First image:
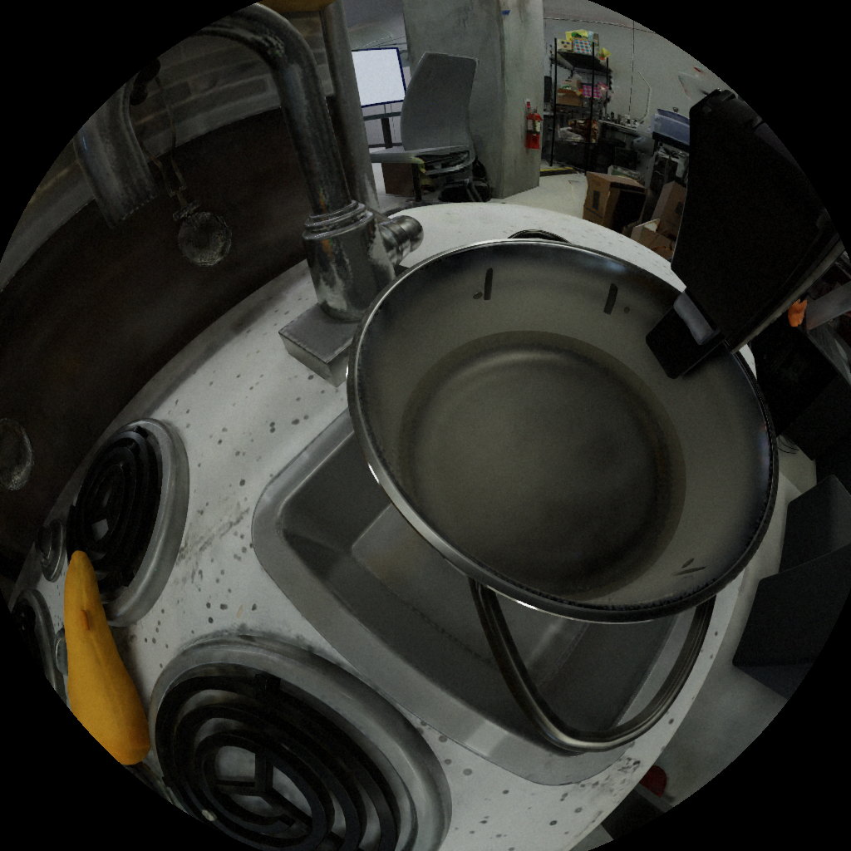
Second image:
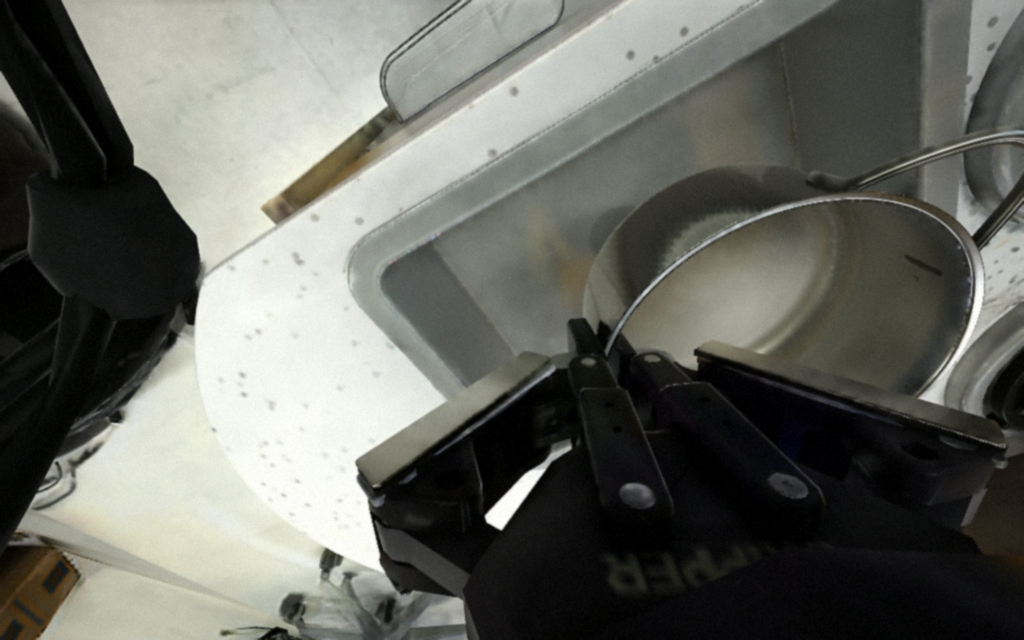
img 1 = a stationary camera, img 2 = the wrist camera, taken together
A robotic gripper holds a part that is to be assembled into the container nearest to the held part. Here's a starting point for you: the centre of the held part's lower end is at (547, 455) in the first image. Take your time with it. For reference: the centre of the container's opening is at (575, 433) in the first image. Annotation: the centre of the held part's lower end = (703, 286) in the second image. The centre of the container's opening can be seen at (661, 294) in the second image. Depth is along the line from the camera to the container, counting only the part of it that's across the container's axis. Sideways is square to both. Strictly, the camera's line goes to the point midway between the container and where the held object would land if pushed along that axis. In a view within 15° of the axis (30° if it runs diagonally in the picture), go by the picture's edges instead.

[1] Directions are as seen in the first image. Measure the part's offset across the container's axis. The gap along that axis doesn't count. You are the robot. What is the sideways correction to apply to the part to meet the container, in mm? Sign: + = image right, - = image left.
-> +5.9 mm

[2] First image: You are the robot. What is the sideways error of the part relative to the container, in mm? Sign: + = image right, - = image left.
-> -5.9 mm

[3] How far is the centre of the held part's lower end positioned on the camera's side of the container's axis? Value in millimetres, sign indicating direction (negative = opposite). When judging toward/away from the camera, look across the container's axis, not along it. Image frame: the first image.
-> 18.3

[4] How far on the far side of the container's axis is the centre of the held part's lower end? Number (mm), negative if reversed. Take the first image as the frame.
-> -18.3

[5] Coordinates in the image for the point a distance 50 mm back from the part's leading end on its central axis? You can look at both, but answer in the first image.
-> (589, 372)

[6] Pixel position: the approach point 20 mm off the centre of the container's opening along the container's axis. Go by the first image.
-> (590, 406)

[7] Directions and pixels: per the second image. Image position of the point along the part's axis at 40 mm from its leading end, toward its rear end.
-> (745, 337)

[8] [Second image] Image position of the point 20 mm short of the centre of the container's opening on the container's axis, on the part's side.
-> (676, 317)

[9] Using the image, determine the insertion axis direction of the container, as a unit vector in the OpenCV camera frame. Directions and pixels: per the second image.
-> [-0.06, -0.57, 0.82]

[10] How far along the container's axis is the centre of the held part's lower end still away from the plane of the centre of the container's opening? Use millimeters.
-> 1.5 mm

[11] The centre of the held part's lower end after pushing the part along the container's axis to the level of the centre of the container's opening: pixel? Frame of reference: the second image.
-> (701, 285)

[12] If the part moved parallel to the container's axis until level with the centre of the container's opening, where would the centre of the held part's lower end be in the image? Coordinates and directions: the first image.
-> (546, 457)
